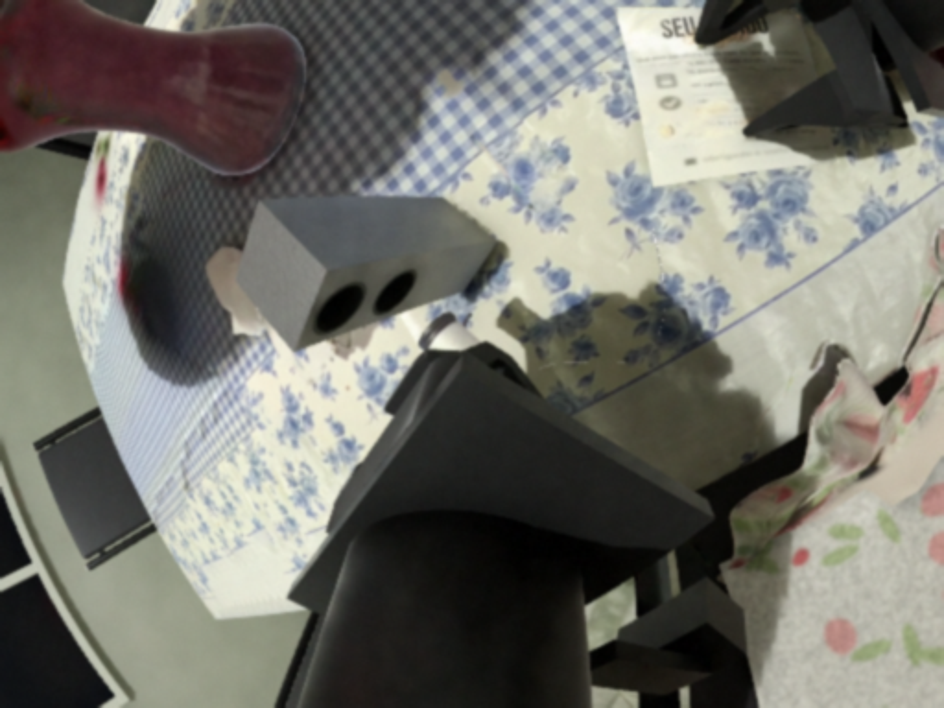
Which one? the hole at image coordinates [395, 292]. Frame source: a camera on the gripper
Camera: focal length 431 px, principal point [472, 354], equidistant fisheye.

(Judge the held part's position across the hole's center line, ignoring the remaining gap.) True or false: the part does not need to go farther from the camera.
True
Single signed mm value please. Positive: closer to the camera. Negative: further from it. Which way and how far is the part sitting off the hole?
-12.3
